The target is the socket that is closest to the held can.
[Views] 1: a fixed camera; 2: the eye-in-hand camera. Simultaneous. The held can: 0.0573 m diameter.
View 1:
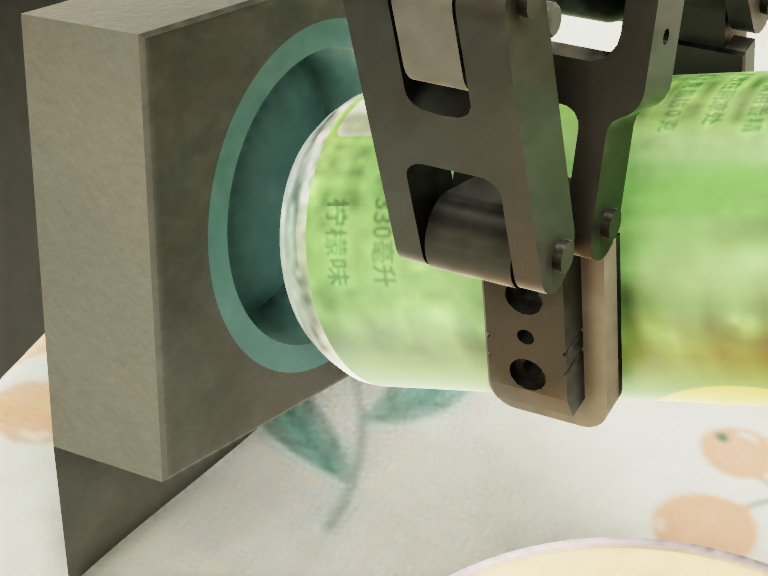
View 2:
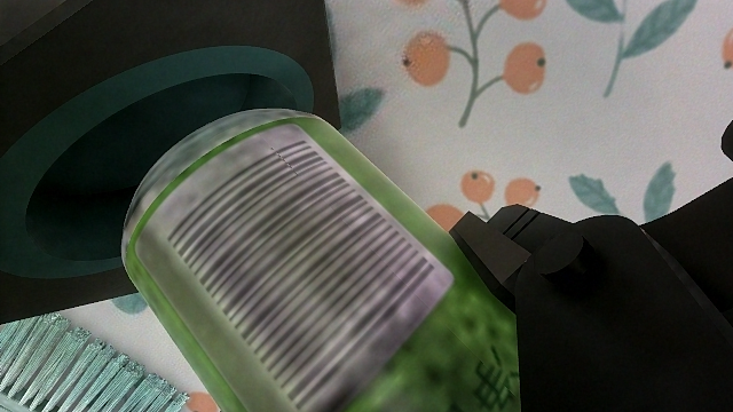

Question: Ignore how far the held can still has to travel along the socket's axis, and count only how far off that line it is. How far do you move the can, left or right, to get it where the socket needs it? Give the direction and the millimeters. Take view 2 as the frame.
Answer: 5 mm left
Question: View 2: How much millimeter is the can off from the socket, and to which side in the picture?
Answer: 5 mm to the right
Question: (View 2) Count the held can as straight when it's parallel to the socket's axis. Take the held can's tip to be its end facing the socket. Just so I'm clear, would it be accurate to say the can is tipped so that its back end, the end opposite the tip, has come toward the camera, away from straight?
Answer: Yes
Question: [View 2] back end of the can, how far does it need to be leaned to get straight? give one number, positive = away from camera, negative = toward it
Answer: +11°
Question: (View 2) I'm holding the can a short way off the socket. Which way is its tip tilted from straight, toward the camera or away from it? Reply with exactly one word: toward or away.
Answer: away
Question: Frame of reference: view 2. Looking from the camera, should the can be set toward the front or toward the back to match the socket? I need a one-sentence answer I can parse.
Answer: It should be set toward the front.
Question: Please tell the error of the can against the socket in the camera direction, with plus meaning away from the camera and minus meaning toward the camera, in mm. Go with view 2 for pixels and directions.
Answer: +7 mm
